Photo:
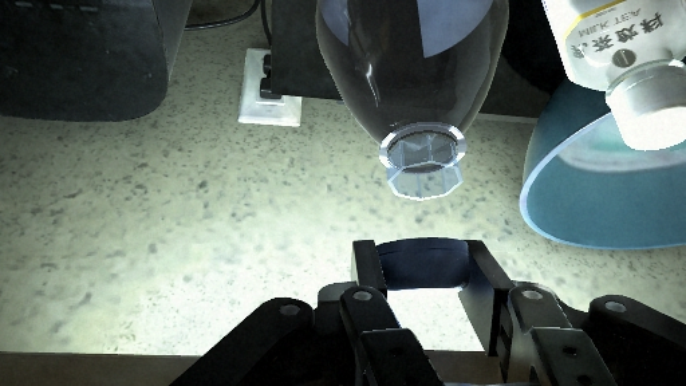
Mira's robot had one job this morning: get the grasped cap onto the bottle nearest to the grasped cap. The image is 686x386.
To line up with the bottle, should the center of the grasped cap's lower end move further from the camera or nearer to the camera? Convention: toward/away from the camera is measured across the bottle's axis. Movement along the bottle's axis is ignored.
Nearer
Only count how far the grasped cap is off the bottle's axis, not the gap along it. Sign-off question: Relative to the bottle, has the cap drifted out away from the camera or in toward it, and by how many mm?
Out away from the camera, 1.8 mm
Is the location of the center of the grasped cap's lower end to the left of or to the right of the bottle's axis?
Left
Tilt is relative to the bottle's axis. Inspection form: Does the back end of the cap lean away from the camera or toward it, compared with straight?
The back end leans 13° away from the camera.
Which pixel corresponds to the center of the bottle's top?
(425, 182)
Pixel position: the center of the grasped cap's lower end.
(418, 247)
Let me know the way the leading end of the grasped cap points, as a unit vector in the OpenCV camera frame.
[-0.03, -0.96, 0.29]
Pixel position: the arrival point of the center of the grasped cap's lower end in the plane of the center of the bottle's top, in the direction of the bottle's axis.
(413, 185)
